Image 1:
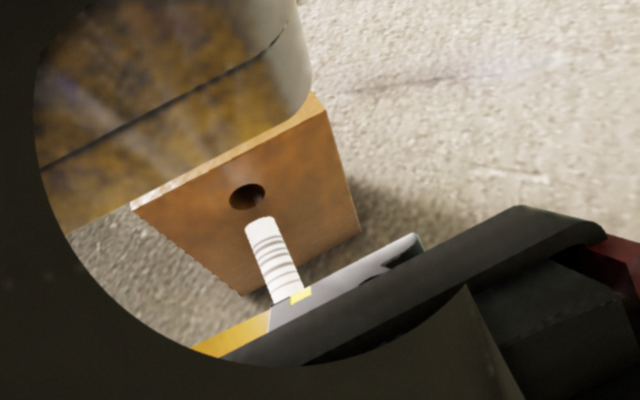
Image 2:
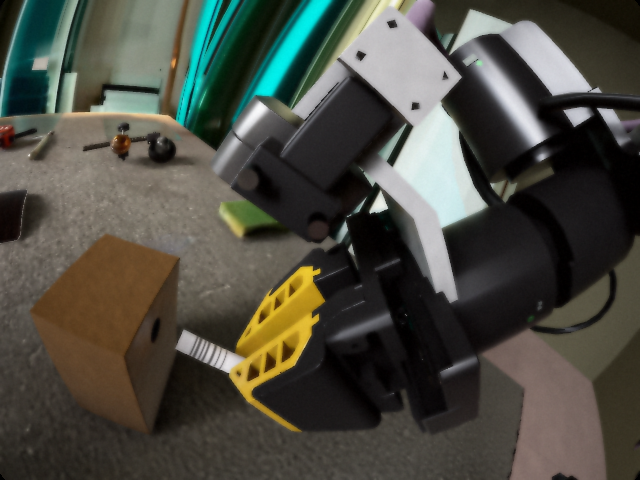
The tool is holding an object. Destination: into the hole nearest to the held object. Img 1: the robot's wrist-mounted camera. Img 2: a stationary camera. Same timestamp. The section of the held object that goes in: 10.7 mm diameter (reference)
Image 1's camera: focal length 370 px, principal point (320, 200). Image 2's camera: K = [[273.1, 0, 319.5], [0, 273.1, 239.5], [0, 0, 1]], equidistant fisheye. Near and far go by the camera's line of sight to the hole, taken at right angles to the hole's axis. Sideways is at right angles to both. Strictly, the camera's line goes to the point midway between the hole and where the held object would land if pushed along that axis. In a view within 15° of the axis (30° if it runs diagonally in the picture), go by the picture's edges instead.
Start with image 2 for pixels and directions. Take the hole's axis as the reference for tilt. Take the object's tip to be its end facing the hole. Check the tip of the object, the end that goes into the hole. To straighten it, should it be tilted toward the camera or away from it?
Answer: Away from it
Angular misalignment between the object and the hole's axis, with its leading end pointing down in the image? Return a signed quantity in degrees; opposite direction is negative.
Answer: -10.8
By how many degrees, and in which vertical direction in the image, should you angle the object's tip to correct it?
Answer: 10.8° down
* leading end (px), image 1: (259, 224)
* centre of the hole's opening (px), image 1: (247, 197)
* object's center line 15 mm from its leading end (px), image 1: (275, 263)
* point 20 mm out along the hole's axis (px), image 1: (265, 239)
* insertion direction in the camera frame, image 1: [-0.42, -0.71, 0.57]
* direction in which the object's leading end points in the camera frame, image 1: [-0.42, -0.84, 0.35]
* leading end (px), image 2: (179, 338)
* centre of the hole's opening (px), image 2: (155, 330)
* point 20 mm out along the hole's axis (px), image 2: (192, 341)
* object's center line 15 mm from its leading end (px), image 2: (206, 352)
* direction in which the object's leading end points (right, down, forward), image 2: [-0.83, -0.48, -0.28]
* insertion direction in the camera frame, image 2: [-0.94, -0.26, -0.23]
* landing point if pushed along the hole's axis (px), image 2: (155, 331)
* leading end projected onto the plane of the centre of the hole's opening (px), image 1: (248, 198)
